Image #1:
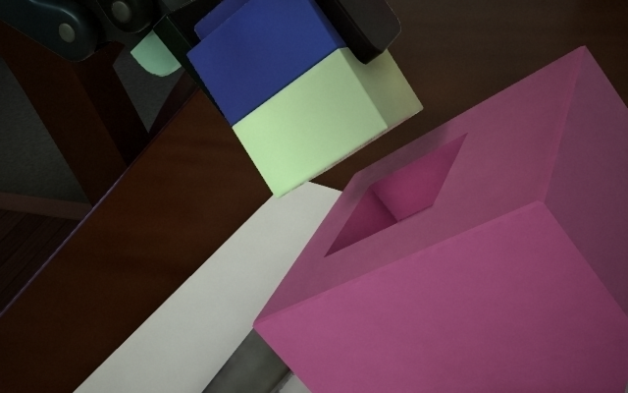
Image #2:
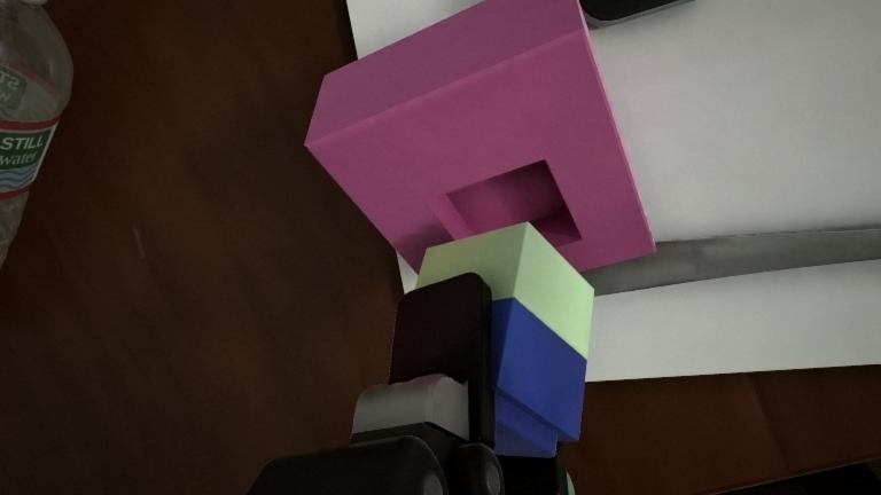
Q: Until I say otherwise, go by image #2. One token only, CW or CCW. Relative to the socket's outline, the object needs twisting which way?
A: CW

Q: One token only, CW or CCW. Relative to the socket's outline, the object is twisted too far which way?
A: CCW

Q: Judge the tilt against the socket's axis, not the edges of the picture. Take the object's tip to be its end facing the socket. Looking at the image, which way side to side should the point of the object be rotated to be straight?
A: Left

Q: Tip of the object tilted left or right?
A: Right

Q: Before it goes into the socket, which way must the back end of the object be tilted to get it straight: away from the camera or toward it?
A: The back end must be tilted 6° toward the camera.

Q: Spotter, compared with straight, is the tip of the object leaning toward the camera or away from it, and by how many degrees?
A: Toward the camera, 6°

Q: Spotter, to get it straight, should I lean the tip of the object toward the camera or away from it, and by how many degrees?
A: Away from the camera, 6°

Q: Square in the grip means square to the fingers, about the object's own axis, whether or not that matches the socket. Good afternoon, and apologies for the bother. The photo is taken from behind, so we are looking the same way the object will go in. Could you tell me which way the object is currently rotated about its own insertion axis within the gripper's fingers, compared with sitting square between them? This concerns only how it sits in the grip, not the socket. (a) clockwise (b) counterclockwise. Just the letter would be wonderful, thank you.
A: b

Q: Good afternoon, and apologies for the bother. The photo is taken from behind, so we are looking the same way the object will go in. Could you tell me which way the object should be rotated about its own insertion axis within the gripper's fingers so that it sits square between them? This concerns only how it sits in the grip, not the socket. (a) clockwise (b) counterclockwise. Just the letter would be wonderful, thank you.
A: a

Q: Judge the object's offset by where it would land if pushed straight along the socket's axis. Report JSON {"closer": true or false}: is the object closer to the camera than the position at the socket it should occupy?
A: {"closer": false}

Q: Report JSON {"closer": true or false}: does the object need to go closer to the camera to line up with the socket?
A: {"closer": true}
